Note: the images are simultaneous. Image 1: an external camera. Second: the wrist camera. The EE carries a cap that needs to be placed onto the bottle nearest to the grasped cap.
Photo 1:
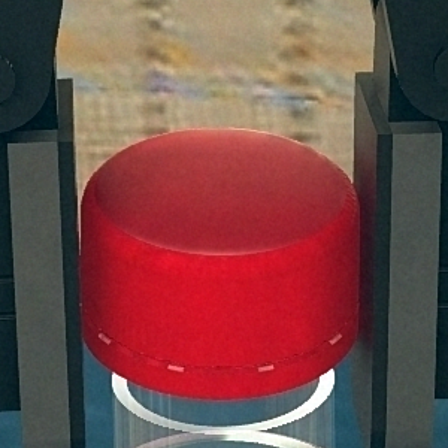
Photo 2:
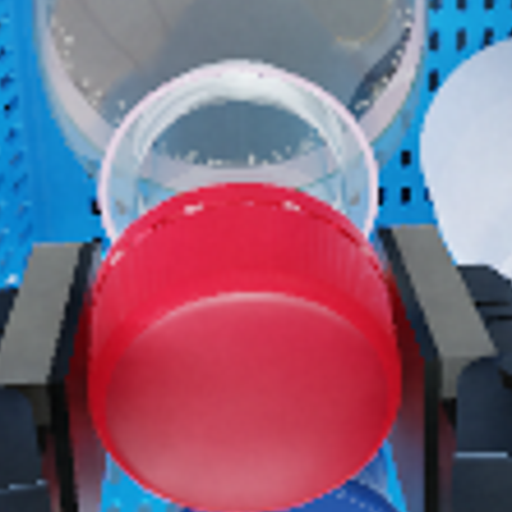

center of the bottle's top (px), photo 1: x=223, y=377
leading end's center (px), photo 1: x=218, y=321
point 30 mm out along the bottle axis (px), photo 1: x=218, y=131
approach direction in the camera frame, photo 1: [0.02, 0.90, 0.44]
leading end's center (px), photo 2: x=240, y=307
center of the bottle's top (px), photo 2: x=243, y=262
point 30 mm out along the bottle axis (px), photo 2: x=248, y=417
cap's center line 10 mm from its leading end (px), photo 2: x=245, y=364
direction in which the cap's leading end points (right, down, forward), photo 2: [-0.12, -0.53, 0.84]
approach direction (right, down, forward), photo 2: [-0.10, -0.45, 0.89]
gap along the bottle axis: 7.7 mm
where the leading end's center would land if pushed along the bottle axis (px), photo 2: x=239, y=271
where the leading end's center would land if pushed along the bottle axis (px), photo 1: x=220, y=382

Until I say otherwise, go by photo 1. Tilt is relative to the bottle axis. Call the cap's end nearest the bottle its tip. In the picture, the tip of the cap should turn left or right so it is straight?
right

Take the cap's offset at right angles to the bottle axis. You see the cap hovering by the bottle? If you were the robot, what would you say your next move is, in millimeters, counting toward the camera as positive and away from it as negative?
-1.2 mm

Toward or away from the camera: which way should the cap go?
Away from the camera

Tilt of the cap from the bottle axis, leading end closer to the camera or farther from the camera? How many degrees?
5° farther

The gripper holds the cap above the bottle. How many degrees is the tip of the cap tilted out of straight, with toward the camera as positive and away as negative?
-5°
